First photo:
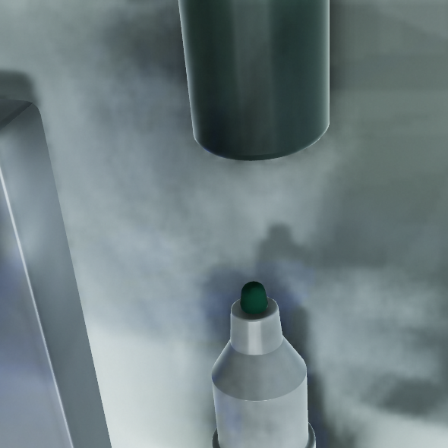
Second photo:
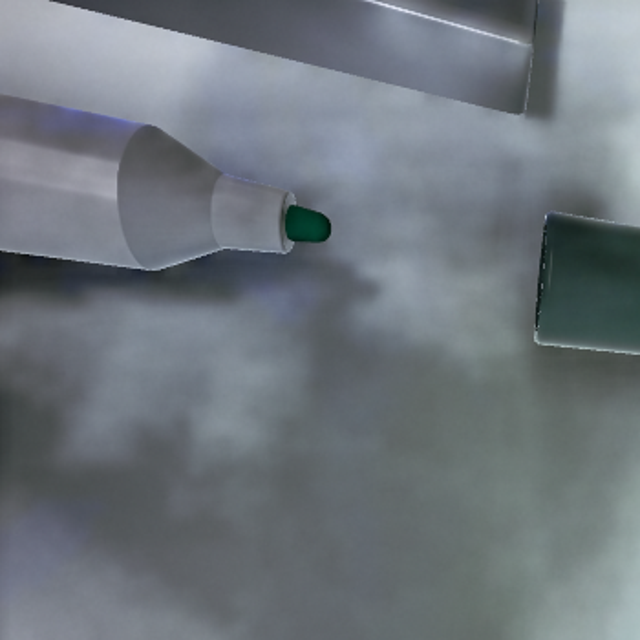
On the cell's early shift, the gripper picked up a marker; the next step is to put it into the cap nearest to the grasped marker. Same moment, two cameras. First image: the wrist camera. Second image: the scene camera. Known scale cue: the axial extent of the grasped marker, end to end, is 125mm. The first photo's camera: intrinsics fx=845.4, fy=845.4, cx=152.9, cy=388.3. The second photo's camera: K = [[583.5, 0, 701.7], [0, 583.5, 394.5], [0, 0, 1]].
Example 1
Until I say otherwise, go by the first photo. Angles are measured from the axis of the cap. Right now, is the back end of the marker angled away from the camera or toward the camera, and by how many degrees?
Toward the camera, 4.6 degrees

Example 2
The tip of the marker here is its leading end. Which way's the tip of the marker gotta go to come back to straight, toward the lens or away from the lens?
Toward

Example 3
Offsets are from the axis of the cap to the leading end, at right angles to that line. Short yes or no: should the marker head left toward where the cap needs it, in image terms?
No
